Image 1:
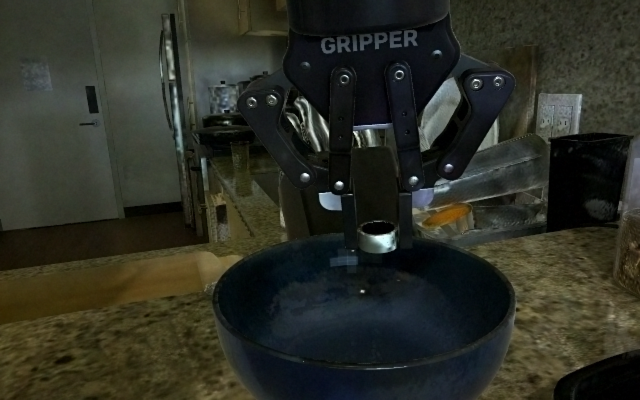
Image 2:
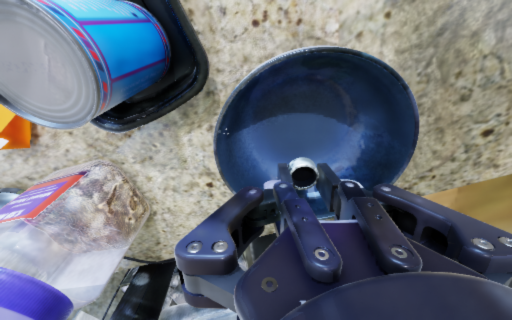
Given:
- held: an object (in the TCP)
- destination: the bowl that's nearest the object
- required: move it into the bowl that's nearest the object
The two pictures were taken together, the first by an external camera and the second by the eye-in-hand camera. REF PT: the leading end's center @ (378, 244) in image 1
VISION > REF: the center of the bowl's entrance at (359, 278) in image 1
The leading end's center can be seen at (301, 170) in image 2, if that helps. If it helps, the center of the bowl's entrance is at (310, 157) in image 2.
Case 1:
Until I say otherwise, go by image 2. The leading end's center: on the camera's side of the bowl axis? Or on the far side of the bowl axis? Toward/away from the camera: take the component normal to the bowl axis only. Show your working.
Image 2: leading end at (301, 170), bowl at (310, 157)
Image 1: leading end at (378, 244), bowl at (359, 278)
Let g be the gap along the axis, d the offset away from image 2's camera, and s the offset to the right in image 2
s ≈ -10.1 mm
In image 2 it looks 7.7 mm out along the axis: 0.58 g + 0.82 d + 0.04 s = 7.7
In image 1 it looks 19.7 mm out along the axis: 0.91 g + 0.4 d - 0.12 s = 19.7
Solving: g = 23.2 mm, d = -6.5 mm
So: camera's side
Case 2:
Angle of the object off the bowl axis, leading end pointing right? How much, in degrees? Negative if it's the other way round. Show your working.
Leading end at (301, 170)
10 mm back along its center line: (303, 176)
If it were straight, that would be at (302, 177)
The difference has a component of 0.9 px right
At about 1.32 px/mm, that's 0.9 / 1.32 = 0.7 mm
Its back end leans asin(0.7 / 10) = 4° that way, so its leading end points left
So: -4
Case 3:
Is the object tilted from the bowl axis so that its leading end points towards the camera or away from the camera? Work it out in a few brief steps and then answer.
If it were straight, the object would be seen about 38° from end-on
It's seen about 34° from end-on
Its back end leans 38 - 34 = 4° towards the camera, so its leading end points away from the camera
So: away
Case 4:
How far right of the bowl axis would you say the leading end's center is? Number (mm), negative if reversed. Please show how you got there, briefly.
Leading end at (301, 170), bowl at (310, 157)
Gap along the axis ≈ 23.3 mm
Pushed straight in, it lands at (297, 154)
Its miss has a component of 11.4 px left
Scale that way ≈ 1.13 px/mm
Offset = 11.4 / 1.13 = 10.1 mm
So: -10.1
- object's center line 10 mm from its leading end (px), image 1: (377, 229)
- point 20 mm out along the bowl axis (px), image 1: (359, 247)
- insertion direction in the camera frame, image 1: [0.04, 0.97, 0.25]
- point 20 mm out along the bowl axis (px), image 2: (314, 171)
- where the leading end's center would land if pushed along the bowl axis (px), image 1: (378, 280)
